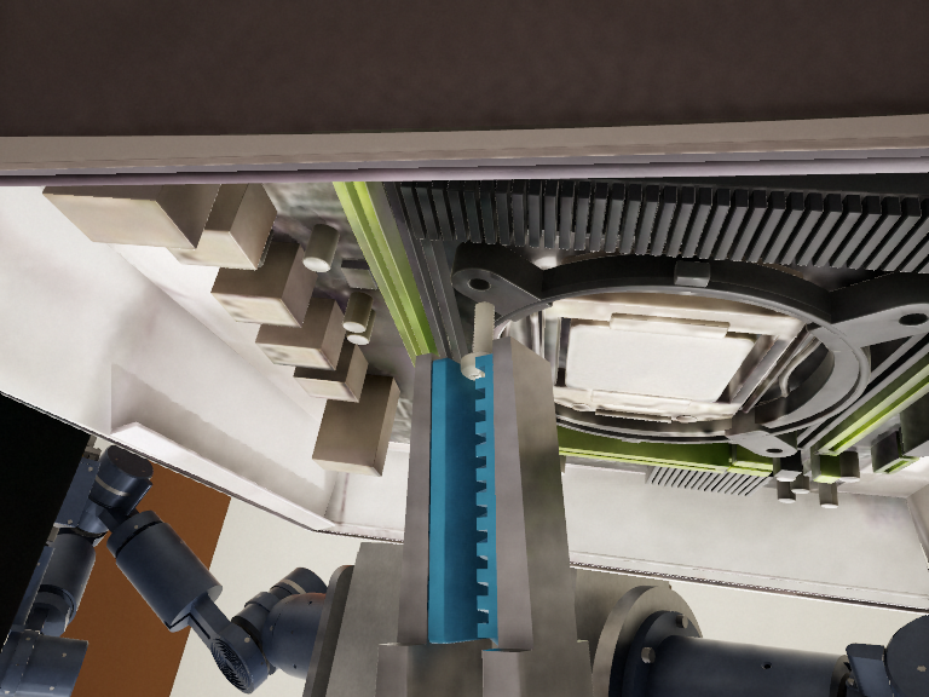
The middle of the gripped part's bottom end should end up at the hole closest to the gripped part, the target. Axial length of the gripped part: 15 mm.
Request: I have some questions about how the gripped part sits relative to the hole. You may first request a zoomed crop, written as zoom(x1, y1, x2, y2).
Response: zoom(430, 240, 590, 400)
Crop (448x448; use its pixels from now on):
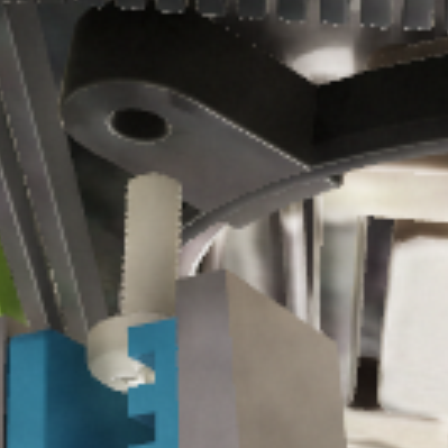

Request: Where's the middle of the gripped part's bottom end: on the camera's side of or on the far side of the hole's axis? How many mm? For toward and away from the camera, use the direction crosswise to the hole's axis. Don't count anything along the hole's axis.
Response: 1.7 mm to the far side

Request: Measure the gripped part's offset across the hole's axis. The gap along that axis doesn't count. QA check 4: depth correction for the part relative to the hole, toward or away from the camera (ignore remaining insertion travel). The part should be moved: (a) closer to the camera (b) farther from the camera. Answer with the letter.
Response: a

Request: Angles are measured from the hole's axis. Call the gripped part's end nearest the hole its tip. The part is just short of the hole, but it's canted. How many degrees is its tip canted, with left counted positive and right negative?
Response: +6°

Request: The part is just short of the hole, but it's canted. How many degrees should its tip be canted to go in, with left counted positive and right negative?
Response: -6°

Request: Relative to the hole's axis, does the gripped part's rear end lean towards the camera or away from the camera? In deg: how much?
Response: 0°
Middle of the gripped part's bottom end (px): (154, 182)
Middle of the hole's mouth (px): (138, 126)
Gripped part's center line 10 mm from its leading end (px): (149, 309)
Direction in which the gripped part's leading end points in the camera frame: [0.05, -0.91, 0.42]
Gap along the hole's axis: 3.3 mm
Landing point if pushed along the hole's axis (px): (161, 142)
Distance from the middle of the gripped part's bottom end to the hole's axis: 2.5 mm
